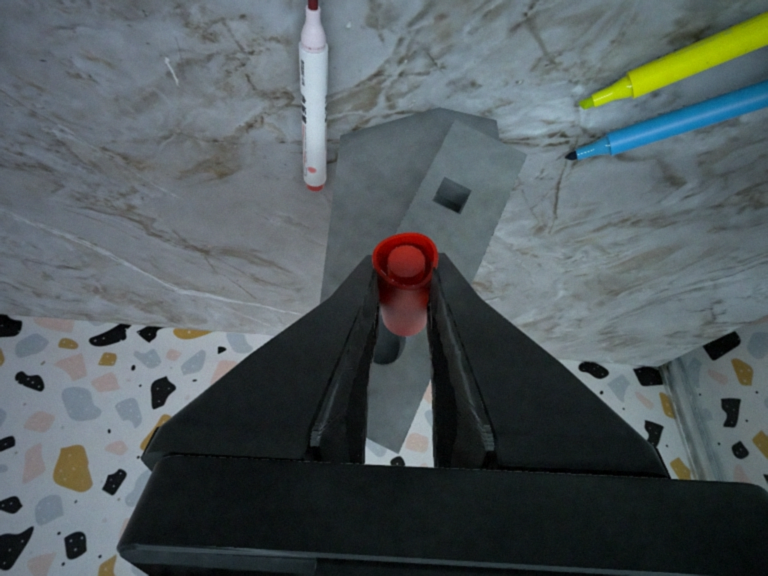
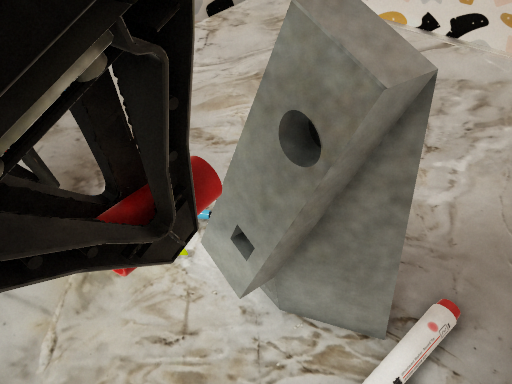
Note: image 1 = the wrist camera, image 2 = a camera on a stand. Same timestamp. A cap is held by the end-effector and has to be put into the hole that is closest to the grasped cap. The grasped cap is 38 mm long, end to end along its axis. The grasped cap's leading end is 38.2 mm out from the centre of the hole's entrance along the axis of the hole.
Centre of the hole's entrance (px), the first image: (381, 339)
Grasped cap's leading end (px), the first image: (405, 314)
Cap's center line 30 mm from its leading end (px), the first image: (406, 272)
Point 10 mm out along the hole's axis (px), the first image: (384, 334)
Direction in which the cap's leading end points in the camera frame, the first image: [0.04, 0.44, 0.90]
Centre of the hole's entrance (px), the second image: (298, 139)
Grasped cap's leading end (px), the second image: (204, 176)
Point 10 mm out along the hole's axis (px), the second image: (277, 148)
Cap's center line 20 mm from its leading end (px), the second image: (155, 213)
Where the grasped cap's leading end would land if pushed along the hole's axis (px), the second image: (291, 140)
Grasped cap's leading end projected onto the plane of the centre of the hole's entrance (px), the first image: (389, 335)
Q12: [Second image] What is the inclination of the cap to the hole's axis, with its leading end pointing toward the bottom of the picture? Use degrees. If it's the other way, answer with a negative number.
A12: -13
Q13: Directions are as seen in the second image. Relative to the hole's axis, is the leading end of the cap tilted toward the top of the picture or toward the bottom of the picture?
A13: Up
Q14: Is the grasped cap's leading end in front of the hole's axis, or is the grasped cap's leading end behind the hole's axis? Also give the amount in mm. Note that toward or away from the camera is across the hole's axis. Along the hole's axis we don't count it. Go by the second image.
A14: Behind, 3 mm
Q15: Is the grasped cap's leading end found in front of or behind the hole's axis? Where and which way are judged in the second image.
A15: Behind
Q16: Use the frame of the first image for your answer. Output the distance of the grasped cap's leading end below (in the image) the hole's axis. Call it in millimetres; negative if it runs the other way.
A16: -2
